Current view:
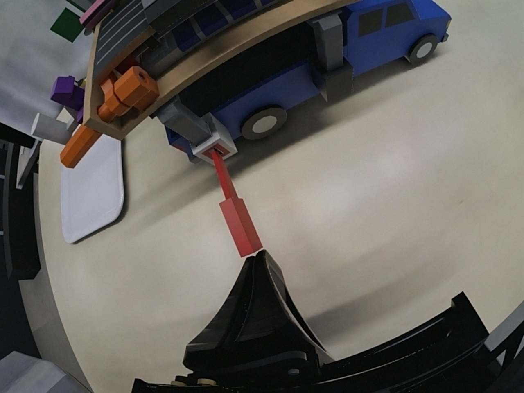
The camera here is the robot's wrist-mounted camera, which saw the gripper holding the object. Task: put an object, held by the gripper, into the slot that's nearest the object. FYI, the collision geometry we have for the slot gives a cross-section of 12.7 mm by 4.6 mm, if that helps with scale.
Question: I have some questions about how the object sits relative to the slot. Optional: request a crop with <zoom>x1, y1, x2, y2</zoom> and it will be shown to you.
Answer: <zoom>160, 100, 260, 200</zoom>
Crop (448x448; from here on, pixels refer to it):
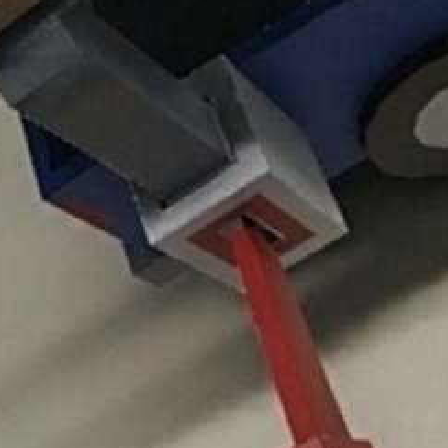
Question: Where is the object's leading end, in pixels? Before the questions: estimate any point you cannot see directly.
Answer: (246, 232)
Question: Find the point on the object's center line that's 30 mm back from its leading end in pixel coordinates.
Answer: (315, 407)
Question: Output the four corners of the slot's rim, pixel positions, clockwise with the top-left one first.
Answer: (219, 231), (246, 215), (284, 241), (259, 255)
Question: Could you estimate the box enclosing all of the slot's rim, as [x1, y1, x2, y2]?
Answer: [219, 215, 284, 255]
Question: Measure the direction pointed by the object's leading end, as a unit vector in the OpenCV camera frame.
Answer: [-0.39, -0.91, 0.16]
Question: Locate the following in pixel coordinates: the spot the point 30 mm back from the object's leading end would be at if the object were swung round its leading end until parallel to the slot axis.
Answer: (311, 403)
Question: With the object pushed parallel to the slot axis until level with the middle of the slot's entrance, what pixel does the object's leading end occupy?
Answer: (241, 219)
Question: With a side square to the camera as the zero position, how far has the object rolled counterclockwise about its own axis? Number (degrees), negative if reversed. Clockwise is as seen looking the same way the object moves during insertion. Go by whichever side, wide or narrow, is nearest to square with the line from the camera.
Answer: 22
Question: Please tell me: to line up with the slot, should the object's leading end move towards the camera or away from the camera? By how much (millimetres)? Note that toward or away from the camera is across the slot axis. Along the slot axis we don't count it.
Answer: away, 6.4 mm
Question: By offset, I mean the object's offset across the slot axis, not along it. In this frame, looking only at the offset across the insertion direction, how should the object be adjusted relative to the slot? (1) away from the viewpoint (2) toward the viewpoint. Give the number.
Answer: 1
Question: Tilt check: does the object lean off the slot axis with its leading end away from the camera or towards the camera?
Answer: towards
